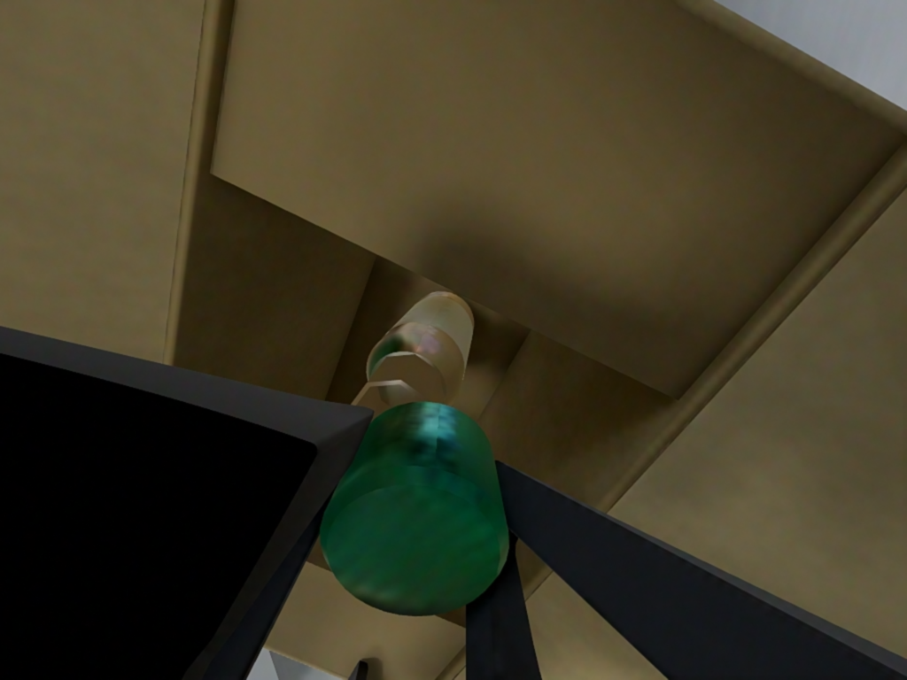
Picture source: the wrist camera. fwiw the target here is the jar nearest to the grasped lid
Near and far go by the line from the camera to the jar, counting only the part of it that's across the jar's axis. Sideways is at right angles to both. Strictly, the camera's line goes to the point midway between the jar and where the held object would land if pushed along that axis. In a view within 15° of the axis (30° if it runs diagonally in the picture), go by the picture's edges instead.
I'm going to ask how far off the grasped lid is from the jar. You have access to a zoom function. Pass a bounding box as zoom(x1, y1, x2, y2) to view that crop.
zoom(320, 300, 630, 610)
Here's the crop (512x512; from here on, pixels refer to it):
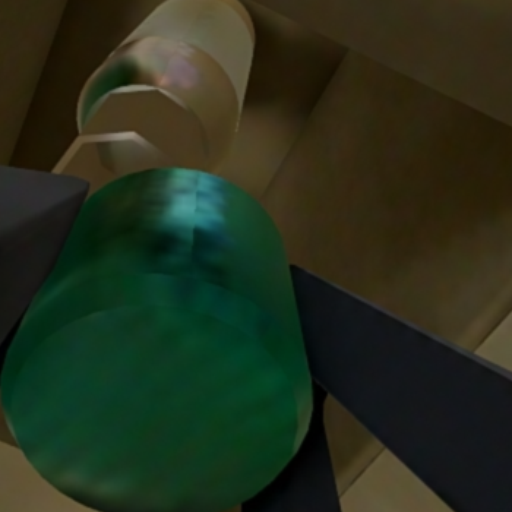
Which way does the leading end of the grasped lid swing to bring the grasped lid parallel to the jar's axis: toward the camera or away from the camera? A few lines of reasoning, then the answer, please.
Leading end at x=174, y=269
20 mm back along its center line: x=162, y=398
If it were straight, that would be at x=138, y=405
The difference has a component of 13.1 px toward the camera
At about 6.81 px/mm, that's 13.1 / 6.81 = 1.9 mm
Its back end leans asin(1.9 / 20) = 5° that way, so its leading end points away from the camera
Answer: Toward
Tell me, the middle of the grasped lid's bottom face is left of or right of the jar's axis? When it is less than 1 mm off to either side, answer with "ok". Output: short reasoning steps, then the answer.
Leading end at x=174, y=269, jar at x=119, y=194
Gap along the axis ≈ 22.2 mm
Pushed straight on, it lands at x=197, y=181
Its miss has a component of 68.3 px right
Scale that way ≈ 5.53 px/mm
Offset = 68.3 / 5.53 = 12.4 mm
Answer: Right
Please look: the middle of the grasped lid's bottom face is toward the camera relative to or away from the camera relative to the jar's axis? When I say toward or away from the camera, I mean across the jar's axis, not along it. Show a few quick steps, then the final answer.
Leading end at x=174, y=269, jar at x=119, y=194
Gap along the axis ≈ 22.2 mm
Pushed straight on, it lands at x=197, y=181
Its miss has a component of 39.1 px toward the camera
Scale that way ≈ 4.65 px/mm
Offset = 39.1 / 4.65 = 8.4 mm
Answer: Toward
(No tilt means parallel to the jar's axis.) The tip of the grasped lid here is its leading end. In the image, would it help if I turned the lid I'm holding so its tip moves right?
Yes
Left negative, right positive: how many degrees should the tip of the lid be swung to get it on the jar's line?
5°
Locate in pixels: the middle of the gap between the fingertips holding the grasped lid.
x=171, y=265
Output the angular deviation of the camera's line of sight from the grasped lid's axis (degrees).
38°
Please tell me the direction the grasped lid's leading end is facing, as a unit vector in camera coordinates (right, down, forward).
[-0.02, -0.29, 0.96]
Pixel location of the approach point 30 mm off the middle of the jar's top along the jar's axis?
x=54, y=325
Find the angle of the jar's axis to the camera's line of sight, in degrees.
38°
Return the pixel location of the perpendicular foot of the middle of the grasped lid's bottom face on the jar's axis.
x=76, y=282
